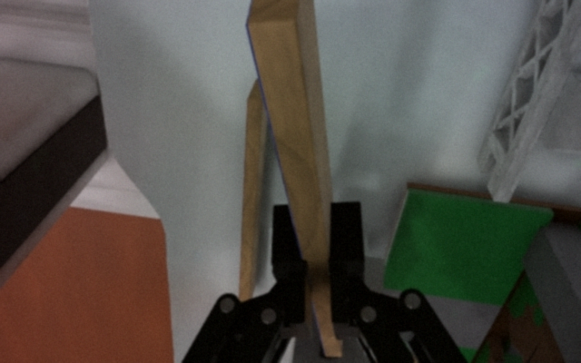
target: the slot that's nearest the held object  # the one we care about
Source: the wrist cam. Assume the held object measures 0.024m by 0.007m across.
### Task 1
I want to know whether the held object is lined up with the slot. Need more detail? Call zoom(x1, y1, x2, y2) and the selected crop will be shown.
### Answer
zoom(250, 153, 460, 363)
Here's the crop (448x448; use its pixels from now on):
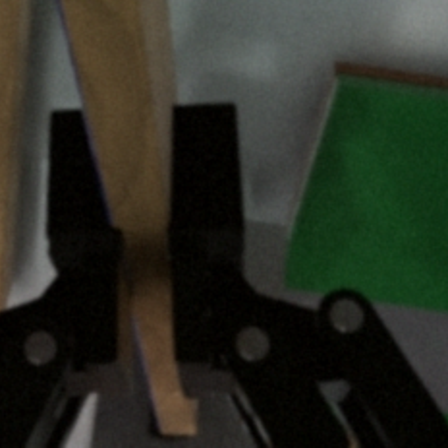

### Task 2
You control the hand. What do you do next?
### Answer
Swing the held object's tail end 9° right and 14° toward the bottom of the picture, pivoting on its leading end. Turn it 5° clockwise, as seen from its tail end. Then push it straight in.

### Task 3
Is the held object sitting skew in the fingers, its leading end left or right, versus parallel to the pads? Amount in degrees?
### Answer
0°

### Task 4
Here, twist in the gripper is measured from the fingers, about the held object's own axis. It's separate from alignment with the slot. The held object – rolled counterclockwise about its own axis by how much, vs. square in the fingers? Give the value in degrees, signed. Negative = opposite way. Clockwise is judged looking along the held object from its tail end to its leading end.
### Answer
-3
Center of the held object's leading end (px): (179, 369)
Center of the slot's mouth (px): (174, 373)
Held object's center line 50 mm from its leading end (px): (161, 255)
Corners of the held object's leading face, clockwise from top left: (163, 308), (198, 309), (197, 435), (159, 434)
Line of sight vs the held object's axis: 19°
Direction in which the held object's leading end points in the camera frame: [0.13, 0.59, 0.80]

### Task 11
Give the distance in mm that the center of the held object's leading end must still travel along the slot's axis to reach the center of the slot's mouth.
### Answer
Can't tell exactly when looking along the axis: about 0 to 13 mm. A side view would settle it.
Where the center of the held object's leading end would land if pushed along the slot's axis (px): (173, 373)
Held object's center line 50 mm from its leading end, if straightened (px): (219, 340)
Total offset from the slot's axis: 0 mm
